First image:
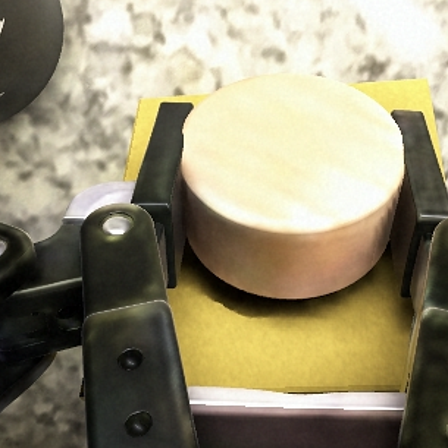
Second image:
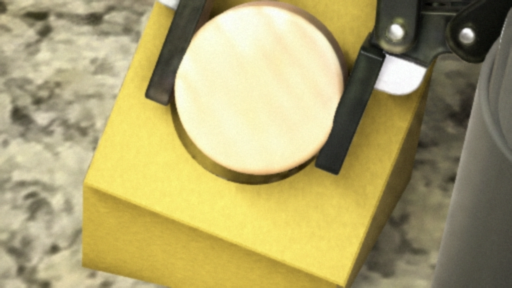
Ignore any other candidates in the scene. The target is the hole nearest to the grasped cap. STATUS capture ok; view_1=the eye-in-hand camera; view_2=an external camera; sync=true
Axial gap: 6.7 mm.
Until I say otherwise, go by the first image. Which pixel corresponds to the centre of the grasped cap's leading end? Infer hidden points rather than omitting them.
[287, 213]
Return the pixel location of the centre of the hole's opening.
[293, 207]
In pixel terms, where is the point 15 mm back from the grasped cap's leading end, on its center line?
[290, 166]
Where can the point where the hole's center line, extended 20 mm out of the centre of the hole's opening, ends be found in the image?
[284, 157]
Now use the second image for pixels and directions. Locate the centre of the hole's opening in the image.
[254, 100]
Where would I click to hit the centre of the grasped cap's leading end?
[266, 82]
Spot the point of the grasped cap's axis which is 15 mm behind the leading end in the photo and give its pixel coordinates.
[261, 88]
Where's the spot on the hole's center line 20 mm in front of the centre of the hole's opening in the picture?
[261, 102]
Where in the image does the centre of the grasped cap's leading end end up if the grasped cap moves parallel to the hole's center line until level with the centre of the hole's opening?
[264, 82]
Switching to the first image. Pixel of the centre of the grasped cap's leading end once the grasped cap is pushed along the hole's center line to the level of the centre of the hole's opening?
[290, 228]
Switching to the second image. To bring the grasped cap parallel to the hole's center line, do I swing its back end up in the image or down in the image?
Up
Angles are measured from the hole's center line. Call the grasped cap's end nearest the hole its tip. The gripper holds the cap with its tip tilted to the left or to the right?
The tip is tilted to the right.
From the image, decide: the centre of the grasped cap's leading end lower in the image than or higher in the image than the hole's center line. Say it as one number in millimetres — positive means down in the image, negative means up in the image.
-5.2
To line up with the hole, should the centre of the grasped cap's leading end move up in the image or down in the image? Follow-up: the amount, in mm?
Down, 5.2 mm
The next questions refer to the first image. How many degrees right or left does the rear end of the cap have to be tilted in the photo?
10° left.
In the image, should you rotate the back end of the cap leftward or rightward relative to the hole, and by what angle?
Leftward, 10°
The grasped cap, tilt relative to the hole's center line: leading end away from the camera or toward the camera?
Toward
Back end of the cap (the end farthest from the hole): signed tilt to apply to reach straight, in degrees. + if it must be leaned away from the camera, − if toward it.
-7°
